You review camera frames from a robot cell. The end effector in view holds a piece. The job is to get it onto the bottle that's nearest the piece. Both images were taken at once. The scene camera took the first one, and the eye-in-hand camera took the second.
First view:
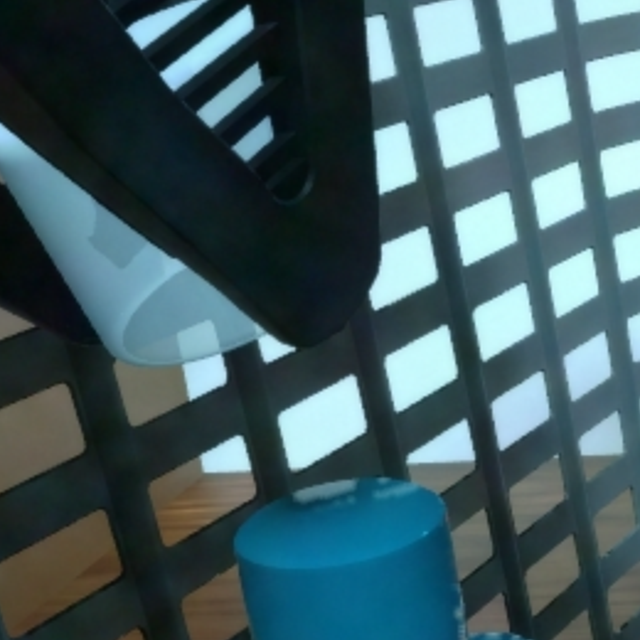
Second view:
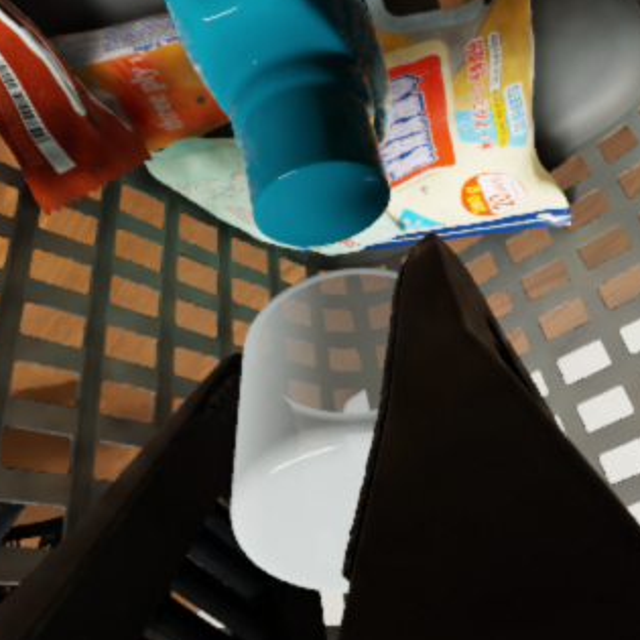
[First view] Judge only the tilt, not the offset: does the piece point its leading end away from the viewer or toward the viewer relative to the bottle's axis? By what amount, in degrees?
Away, 9°

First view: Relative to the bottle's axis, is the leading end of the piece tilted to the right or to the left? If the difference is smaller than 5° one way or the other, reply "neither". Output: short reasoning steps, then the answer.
Leading end at (243, 284)
10 mm back along its center line: (202, 205)
If it were straight, that would be at (225, 194)
The difference has a component of 24.7 px to the left
At about 9.35 px/mm, that's 24.7 / 9.35 = 2.6 mm
Its back end leans asin(2.6 / 10) = 15° that way, so its leading end points to the right
So: Right

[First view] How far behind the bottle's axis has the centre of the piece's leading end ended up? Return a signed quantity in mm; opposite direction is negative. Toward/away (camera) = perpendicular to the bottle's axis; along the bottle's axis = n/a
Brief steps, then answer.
The first view: leading end at (243, 284), bottle at (338, 514)
The second view: leading end at (354, 348), bottle at (323, 211)
Let g be the gap along the axis, d the offset away from the first view's camera, and s the offset to the right in the first view
s ≈ -5.7 mm
In the first view it looks 27.1 mm out along the axis: 0.93 g + 0.37 d + 0.01 s = 27.1
In the second view it looks 0.2 mm across the axis (right is positive): 0.97 d - 0.24 s = 0.2
Solving: g = 29.7 mm, d = -1.2 mm
So: -1.2
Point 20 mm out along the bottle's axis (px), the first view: (309, 355)
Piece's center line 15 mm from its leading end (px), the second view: (363, 436)
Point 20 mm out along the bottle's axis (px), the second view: (344, 308)
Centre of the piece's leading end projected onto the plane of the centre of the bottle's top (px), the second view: (321, 192)
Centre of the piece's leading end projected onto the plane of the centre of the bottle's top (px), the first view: (291, 527)
